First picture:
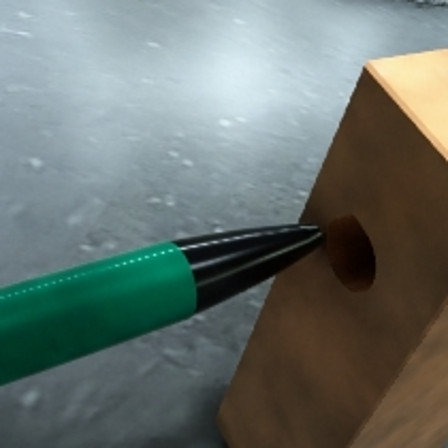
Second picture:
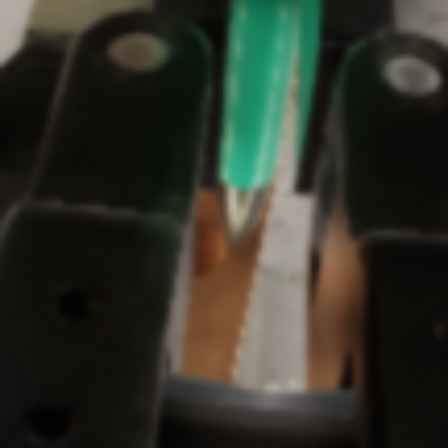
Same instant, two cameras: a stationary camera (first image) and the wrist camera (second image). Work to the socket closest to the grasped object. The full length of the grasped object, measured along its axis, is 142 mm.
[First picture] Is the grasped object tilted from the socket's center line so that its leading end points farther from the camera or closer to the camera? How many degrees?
Farther, 3°

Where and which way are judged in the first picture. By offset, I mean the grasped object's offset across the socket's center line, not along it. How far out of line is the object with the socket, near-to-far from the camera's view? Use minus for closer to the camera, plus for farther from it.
+6.1 mm
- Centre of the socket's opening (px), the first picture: (350, 252)
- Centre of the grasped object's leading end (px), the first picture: (316, 235)
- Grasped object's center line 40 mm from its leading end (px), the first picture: (29, 326)
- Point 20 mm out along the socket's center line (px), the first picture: (219, 296)
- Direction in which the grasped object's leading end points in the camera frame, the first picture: [0.74, -0.20, 0.64]
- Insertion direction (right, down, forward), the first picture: [0.77, -0.20, 0.61]
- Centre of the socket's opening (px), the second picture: (192, 247)
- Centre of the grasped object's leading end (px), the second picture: (234, 237)
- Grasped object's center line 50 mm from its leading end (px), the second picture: (260, 39)
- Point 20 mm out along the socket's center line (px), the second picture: (202, 176)
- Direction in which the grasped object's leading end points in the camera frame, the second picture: [-0.08, 0.71, 0.70]
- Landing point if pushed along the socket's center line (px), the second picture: (234, 239)
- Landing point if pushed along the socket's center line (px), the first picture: (318, 234)

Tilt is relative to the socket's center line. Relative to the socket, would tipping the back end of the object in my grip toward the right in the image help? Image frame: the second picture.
Yes

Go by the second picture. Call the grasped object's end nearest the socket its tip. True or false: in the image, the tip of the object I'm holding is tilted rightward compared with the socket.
True
